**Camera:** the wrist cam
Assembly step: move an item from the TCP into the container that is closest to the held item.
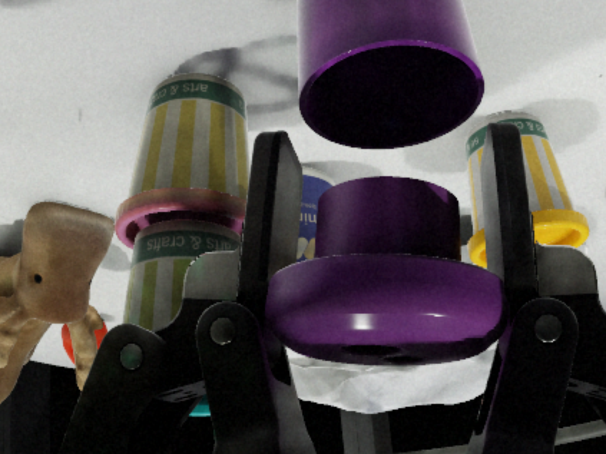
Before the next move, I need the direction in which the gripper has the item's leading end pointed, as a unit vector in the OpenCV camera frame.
[0.02, -0.89, 0.45]

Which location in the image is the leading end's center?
(388, 208)

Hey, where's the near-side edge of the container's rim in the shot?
(386, 46)

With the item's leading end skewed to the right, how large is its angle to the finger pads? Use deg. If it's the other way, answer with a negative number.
1

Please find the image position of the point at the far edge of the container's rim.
(397, 145)

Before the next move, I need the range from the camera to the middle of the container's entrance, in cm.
12.8 cm

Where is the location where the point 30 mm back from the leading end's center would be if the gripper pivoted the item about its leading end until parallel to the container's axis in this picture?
(405, 353)

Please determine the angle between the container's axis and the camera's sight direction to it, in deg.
55 degrees

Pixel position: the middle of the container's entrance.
(392, 102)

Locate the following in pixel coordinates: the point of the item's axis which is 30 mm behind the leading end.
(385, 354)

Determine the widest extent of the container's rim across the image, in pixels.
172 px

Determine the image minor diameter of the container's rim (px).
98 px

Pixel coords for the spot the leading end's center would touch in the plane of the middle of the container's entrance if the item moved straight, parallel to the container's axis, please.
(376, 104)

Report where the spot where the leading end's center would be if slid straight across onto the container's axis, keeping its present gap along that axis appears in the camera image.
(407, 206)
